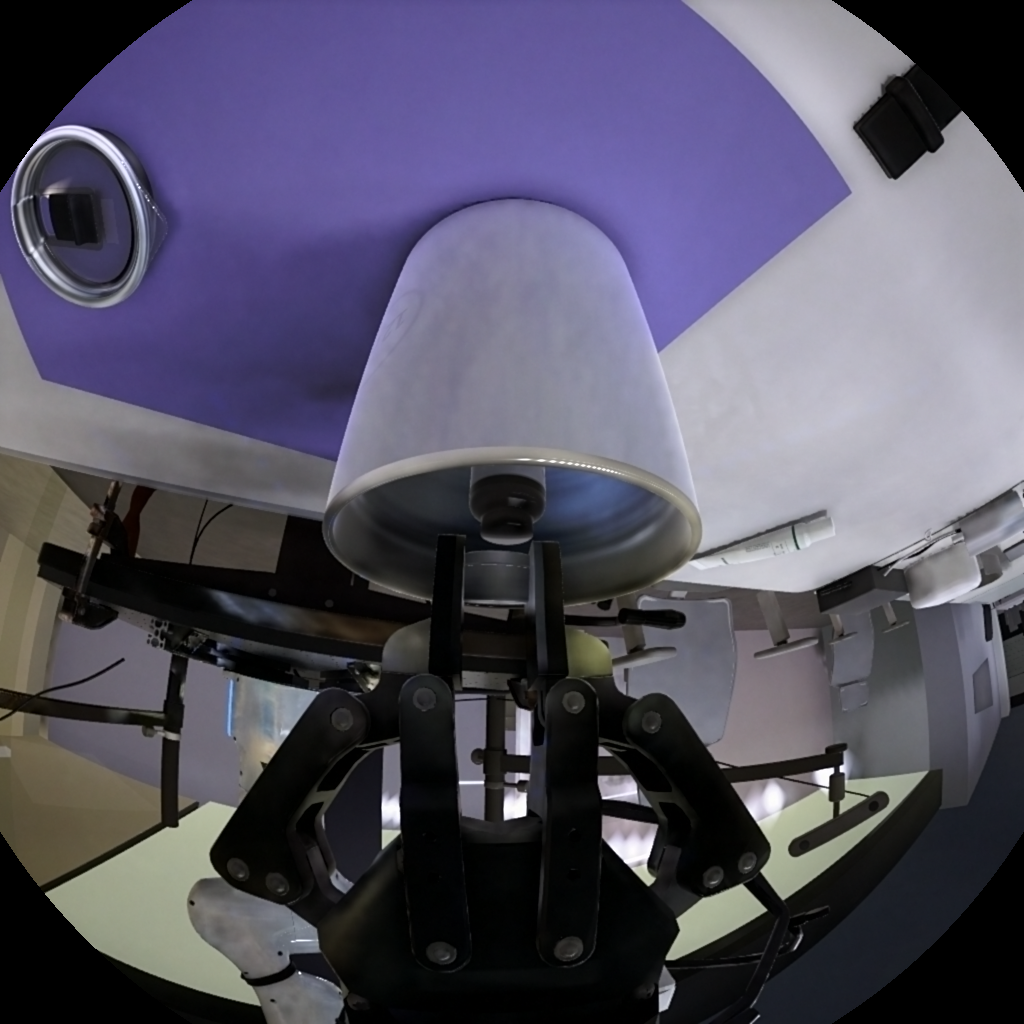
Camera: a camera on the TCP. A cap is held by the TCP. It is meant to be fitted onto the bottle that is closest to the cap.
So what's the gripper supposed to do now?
Swing the cap's tail end 11 deg toward the viewer, pivoting on its leading end. Move the cap 2.7 mm to the right. Then guide it straight on.
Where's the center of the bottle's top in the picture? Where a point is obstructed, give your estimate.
(506, 534)
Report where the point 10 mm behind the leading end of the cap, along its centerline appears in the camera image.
(496, 590)
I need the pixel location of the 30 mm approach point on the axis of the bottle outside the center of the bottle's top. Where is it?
(505, 632)
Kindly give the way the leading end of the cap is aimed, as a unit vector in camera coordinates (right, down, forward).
[0.02, -0.96, 0.28]
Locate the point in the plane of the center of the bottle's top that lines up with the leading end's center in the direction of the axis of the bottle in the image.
(498, 534)
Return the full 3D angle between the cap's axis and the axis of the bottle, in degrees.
11
